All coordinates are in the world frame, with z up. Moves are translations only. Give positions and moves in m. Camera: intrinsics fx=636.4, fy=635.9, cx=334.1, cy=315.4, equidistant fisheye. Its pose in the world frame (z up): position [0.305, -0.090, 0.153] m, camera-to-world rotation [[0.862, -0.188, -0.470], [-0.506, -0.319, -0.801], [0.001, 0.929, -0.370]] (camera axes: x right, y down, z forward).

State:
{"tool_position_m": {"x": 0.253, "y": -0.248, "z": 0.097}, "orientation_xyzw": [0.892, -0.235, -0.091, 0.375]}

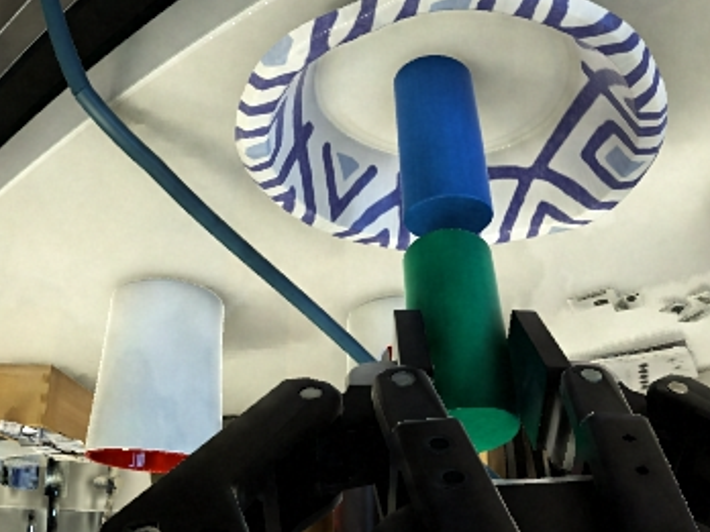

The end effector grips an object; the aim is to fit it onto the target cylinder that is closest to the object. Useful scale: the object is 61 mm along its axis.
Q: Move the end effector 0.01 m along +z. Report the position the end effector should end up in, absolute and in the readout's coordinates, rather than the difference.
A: {"x": 0.253, "y": -0.248, "z": 0.107}
